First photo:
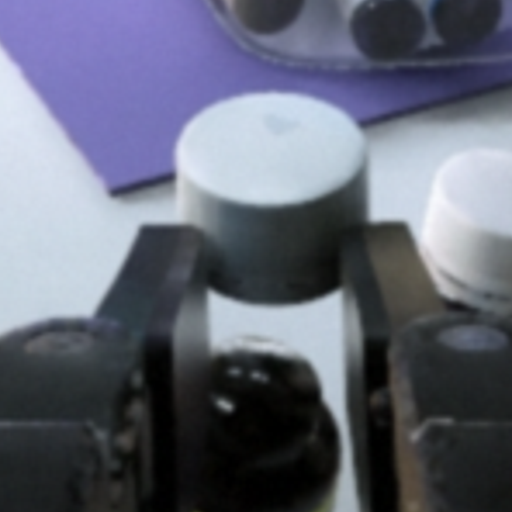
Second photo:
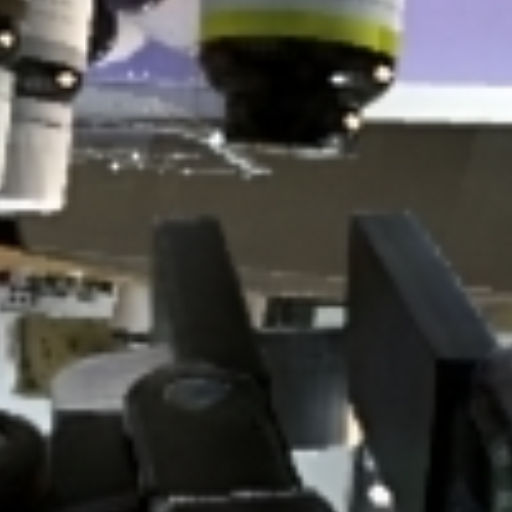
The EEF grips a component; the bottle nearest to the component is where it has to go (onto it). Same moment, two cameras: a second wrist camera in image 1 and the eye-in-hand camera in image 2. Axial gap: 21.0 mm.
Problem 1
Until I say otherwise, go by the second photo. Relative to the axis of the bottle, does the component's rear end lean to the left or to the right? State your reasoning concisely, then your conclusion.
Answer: Leading end at (270, 328)
10 mm back along its center line: (272, 414)
If it were straight, that would be at (261, 413)
The difference has a component of 10.7 px to the right
At about 8.56 px/mm, that's 10.7 / 8.56 = 1.2 mm
Its rear end leans asin(1.2 / 10) = 7° that way, so its leading end points to the left
Answer: right
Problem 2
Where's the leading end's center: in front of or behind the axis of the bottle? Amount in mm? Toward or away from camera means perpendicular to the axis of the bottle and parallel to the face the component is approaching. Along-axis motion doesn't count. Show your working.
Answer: The second photo: leading end at (270, 328), bottle at (289, 148)
The first photo: leading end at (274, 241), bottle at (256, 384)
Let g be the gap along the axis, d the offset away from the second photo's camera, and s the offset to the right in the second photo
s ≈ -0.4 mm
In the second photo it looks 21.0 mm out along the axis: 0.99 g + 0.1 d = 21.0
In the first photo it looks 15.8 mm out along the axis: 0.69 g + 0.7 d - 0.18 s = 15.8
Solving: g = 21.0 mm, d = 1.7 mm
Answer: behind, 1.7 mm
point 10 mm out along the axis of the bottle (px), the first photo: (264, 323)
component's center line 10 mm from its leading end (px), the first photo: (272, 171)
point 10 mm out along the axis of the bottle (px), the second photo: (282, 234)
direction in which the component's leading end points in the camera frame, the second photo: [-0.02, -0.99, 0.10]
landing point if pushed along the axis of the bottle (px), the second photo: (286, 149)
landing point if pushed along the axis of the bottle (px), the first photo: (257, 373)
